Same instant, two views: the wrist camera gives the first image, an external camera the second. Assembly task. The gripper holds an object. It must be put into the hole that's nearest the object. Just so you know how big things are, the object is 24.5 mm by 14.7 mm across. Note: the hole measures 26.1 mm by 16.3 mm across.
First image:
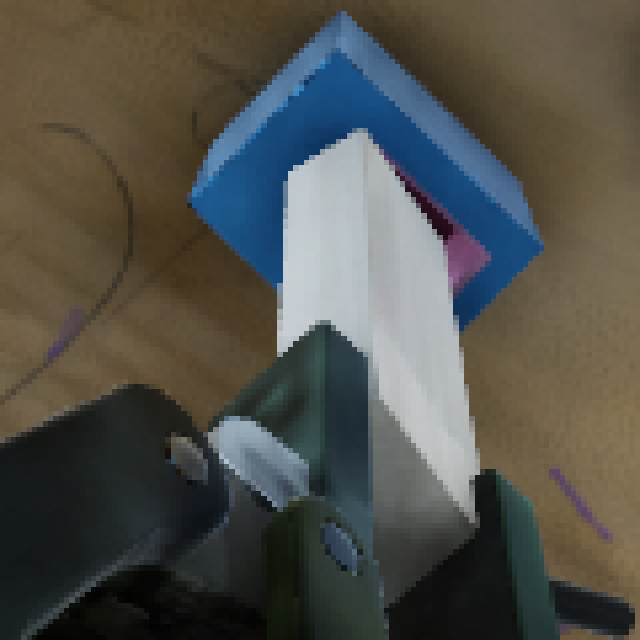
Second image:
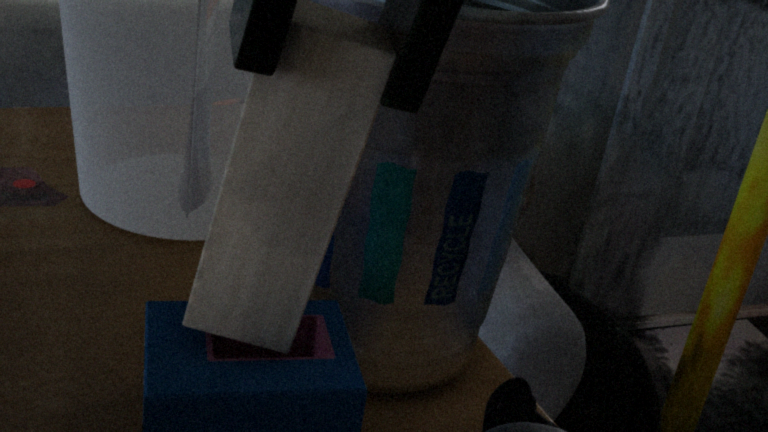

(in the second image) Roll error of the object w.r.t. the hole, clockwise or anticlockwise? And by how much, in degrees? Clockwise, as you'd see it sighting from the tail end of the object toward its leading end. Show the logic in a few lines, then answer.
Across its leading end, its midline runs from [188, 306] to [291, 334]
Matched to the hole, that would run from [186, 314] to [291, 326]
So it's rolled about 13° clockwise
Final answer: Clockwise, 13°
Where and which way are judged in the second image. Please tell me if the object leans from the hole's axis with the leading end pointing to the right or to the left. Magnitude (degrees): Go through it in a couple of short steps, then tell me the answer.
Leading end at [240, 320]
50 mm back along its center line: [300, 135]
If it were straight, that would be at [257, 116]
The difference has a component of 44.2 px to the right
At about 4.97 px/mm, that's 44.2 / 4.97 = 8.9 mm
Its tail end leans asin(8.9 / 50) = 10° that way, so its leading end points to the left
Final answer: Left, 10°
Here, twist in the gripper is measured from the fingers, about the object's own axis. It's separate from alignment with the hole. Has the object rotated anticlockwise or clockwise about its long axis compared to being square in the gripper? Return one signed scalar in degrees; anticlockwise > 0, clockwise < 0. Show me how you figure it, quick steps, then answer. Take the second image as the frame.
Across its leading end, its midline runs from [188, 306] to [291, 334]
Square in the fingers, that would run from [186, 313] to [291, 327]
So it's rolled about 12° clockwise
Final answer: -12
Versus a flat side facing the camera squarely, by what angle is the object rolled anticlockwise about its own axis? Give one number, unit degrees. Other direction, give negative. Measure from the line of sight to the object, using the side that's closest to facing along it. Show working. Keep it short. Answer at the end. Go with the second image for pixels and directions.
Across its leading end, its midline runs from [188, 306] to [291, 334]
Square to the camera, that would run from [188, 305] to [291, 336]
So it's rolled about 2° anticlockwise
Final answer: 2
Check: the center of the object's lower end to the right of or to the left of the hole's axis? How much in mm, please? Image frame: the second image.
Left, 6.8 mm
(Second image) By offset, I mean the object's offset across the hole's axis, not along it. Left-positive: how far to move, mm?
-6.8 mm
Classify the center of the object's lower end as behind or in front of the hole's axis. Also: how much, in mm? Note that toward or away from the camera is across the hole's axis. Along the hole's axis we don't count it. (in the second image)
In front, 0.2 mm
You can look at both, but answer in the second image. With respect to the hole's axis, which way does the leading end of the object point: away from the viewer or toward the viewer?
Away
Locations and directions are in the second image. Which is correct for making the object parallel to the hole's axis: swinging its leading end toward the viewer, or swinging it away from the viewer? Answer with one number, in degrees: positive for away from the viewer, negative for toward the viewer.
-6
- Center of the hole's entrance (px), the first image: [391, 234]
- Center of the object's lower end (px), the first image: [365, 208]
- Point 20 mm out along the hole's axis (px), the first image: [393, 270]
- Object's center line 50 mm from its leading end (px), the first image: [375, 382]
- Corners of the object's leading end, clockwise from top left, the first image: [286, 172], [362, 125], [444, 244], [368, 288]
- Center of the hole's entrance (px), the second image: [268, 336]
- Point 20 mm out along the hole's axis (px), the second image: [276, 262]
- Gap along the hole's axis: 4.0 mm
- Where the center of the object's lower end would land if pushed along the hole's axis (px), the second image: [239, 335]
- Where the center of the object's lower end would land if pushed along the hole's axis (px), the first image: [365, 202]
